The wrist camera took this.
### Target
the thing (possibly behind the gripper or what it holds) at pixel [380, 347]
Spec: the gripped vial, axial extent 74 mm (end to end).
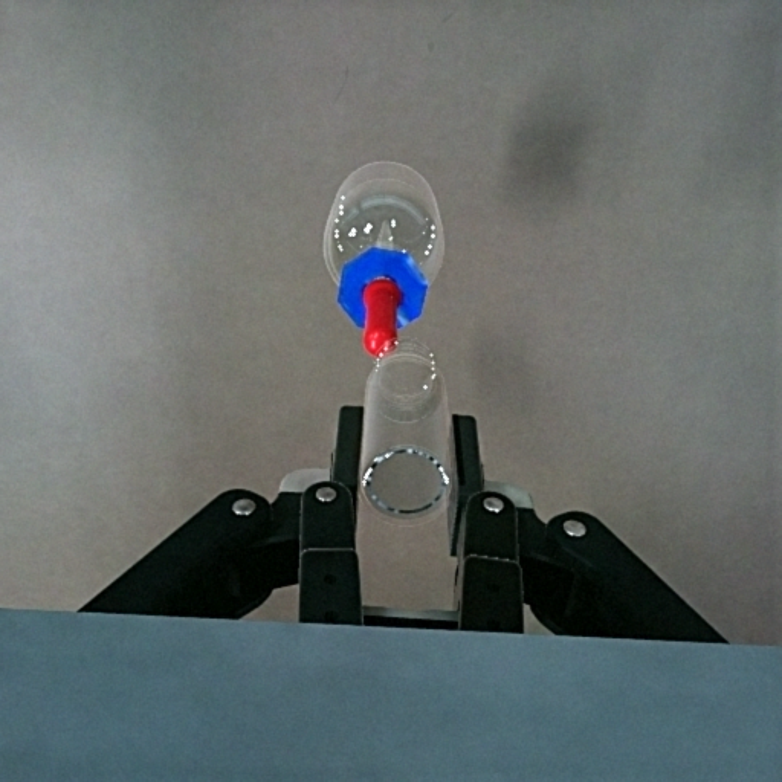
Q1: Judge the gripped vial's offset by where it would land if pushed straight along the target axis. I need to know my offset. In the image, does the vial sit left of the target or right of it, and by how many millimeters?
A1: Right of it, 9.1 mm

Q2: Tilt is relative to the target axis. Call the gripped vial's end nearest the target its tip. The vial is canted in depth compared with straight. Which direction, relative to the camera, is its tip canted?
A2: Away from the camera

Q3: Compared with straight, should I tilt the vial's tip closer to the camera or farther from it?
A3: Closer to the camera.

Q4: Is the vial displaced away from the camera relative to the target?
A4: Yes

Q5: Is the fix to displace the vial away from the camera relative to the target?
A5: No
